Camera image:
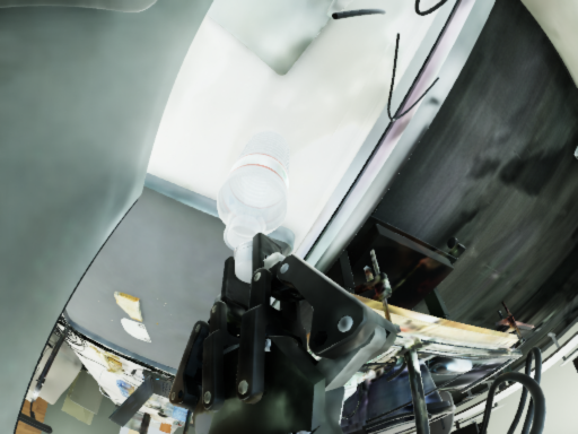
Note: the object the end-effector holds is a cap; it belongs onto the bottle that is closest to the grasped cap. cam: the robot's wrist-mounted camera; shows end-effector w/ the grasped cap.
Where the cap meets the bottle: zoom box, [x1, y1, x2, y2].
[190, 200, 310, 320]
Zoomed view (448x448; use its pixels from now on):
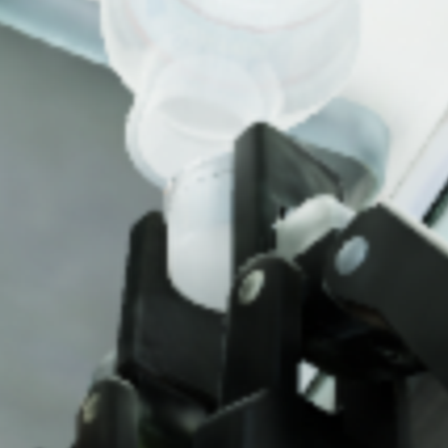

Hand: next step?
Tilt the cap's rear end 10° left, pivoting on its leading end. Shift the cap 9.7 mm left and 8.4 mm toward the camera. Then guide it straight on.

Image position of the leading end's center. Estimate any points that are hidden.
(235, 203)

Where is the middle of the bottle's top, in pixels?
(195, 145)

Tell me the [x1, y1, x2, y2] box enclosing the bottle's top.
[137, 95, 253, 190]

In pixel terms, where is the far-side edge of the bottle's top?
(186, 188)

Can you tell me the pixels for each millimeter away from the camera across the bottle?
4.2

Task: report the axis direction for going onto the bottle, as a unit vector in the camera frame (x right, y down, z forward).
[0.02, -0.55, 0.84]

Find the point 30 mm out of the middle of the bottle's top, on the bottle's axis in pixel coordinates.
(164, 260)

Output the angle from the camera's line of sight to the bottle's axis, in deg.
40°

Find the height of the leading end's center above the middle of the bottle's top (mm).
3.8 mm

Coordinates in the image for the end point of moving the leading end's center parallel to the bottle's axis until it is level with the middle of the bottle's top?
(237, 190)

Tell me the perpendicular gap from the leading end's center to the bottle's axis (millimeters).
12.9 mm
